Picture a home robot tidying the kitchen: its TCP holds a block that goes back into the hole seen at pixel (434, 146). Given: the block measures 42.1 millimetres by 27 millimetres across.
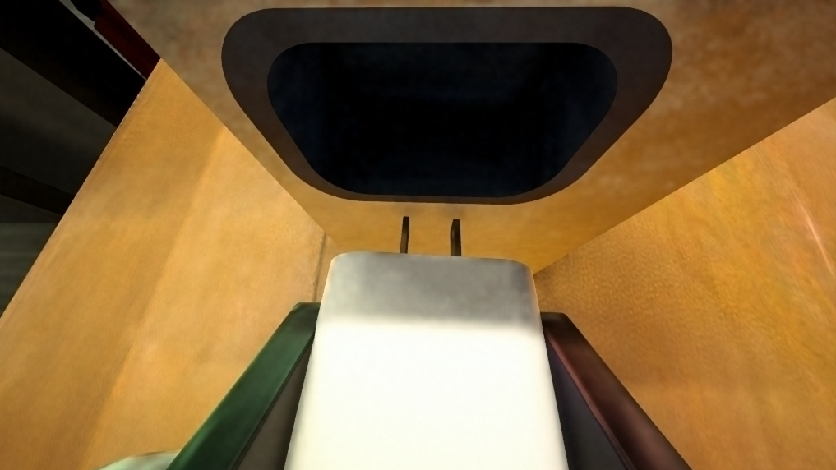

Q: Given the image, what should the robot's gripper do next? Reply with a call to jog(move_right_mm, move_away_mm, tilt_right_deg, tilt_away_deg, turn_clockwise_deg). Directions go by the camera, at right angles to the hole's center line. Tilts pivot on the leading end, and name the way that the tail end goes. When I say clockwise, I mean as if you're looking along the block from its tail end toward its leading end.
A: jog(0.3, -26.6, 0, 8, -3)

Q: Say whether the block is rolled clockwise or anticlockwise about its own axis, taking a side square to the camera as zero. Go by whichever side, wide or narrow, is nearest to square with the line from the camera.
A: clockwise

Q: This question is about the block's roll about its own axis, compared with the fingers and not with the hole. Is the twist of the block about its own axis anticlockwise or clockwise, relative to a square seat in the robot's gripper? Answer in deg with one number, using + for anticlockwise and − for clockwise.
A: -1

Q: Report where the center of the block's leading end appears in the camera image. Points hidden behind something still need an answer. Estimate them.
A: (430, 221)

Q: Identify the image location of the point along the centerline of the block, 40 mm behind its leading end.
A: (425, 404)

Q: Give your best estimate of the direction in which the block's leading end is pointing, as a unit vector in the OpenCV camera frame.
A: [0.05, -0.87, 0.49]

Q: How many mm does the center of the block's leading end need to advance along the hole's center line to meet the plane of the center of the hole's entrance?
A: 1.1 mm

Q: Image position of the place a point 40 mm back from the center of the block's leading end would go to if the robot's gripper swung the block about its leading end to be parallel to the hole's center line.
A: (426, 399)

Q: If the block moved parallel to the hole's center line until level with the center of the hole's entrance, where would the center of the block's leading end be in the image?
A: (430, 217)

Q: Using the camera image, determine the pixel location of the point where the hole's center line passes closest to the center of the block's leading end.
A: (434, 151)
